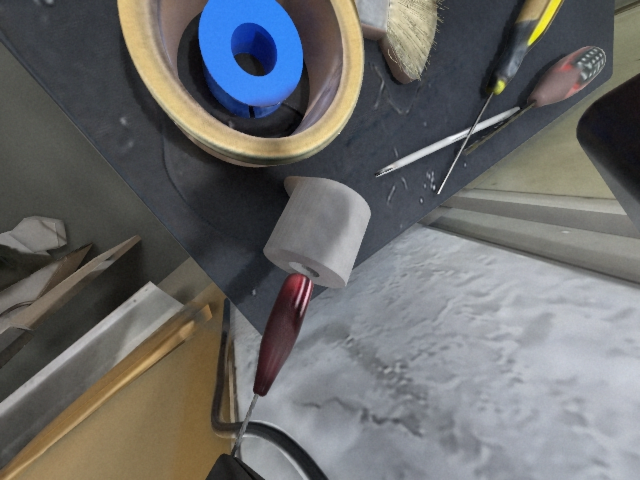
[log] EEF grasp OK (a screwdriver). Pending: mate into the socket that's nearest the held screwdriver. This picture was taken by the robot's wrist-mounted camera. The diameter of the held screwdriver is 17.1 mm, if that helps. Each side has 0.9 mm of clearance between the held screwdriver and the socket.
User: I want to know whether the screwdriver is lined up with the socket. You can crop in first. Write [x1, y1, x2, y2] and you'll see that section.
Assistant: [190, 220, 390, 420]
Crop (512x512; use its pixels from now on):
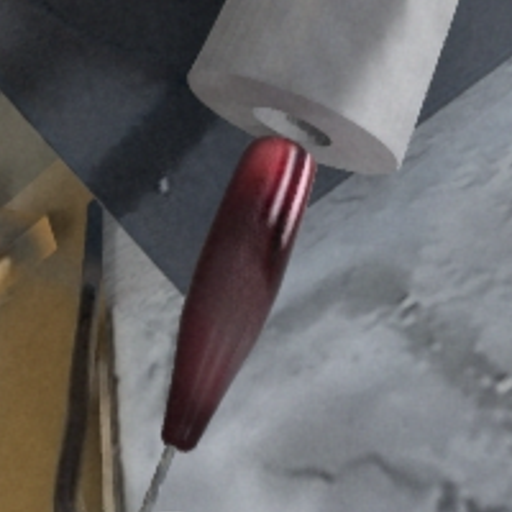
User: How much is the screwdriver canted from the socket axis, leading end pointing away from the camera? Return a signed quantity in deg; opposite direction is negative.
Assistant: +20
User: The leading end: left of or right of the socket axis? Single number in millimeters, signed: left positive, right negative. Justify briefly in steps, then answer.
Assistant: Leading end at x=284, y=150, socket at x=291, y=127
Gap along the axis ≈ 4.7 mm
Pushed straight in, it lands at x=292, y=131
Its miss has a component of 2.0 px right
Scale that way ≈ 4.51 px/mm
Offset = 2.0 / 4.51 = 0.4 mm
Answer: -0.4
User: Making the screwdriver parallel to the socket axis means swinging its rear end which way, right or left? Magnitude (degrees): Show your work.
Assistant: Leading end at x=284, y=150
50 mm back along its center line: x=195, y=390
If it were straight, that would be at x=181, y=388
The difference has a component of 12.0 px right
At about 5.56 px/mm, that's 12.0 / 5.56 = 2.2 mm
Its rear end leans asin(2.2 / 50) = 3° that way, so its leading end points left
Answer: Left, 3°
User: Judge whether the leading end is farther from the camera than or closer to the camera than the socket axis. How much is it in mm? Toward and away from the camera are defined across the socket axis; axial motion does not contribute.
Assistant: Unclear from this view: somewhere between 0.0 mm and 10.0 mm farther. I'd look again from closer, or from another side.
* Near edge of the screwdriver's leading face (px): x=290, y=133
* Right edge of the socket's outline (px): x=331, y=144
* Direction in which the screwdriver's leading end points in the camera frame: [0.25, -0.70, 0.67]
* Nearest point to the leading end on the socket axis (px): x=283, y=147
